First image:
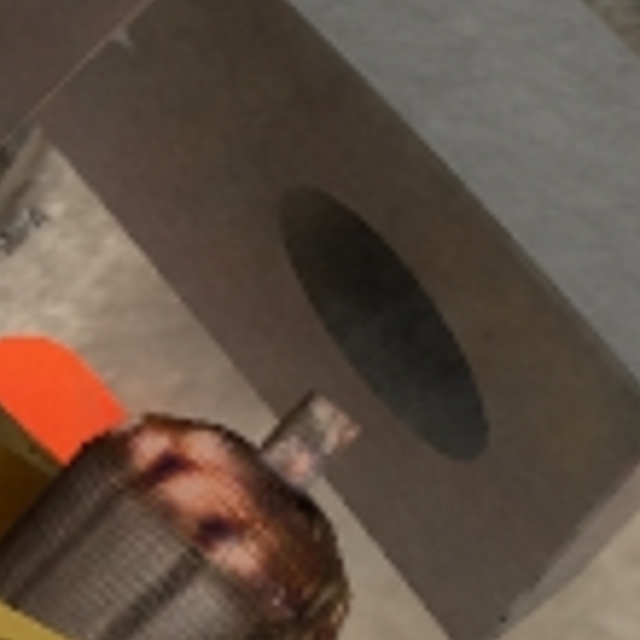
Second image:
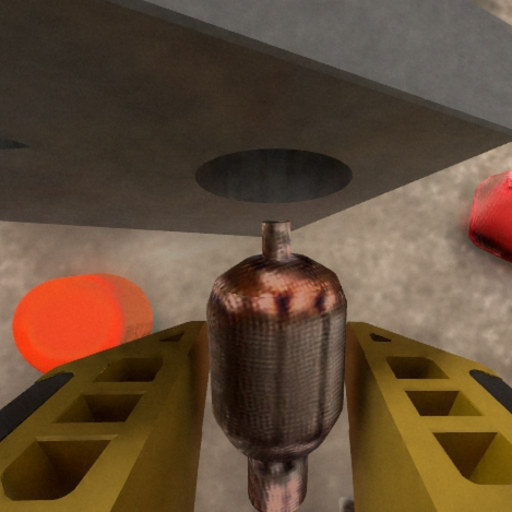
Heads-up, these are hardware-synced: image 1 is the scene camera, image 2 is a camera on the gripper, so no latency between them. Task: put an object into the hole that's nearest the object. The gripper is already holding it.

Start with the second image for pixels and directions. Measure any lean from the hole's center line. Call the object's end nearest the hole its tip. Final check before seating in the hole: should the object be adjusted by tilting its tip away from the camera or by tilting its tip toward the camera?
It should be adjusted by tilting its tip 20° away from the camera.

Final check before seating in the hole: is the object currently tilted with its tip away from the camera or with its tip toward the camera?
It is tilted with its tip 20° toward the camera.

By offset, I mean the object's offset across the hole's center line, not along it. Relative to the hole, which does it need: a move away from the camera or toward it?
toward

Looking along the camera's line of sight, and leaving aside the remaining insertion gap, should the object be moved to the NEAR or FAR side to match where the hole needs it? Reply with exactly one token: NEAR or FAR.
NEAR
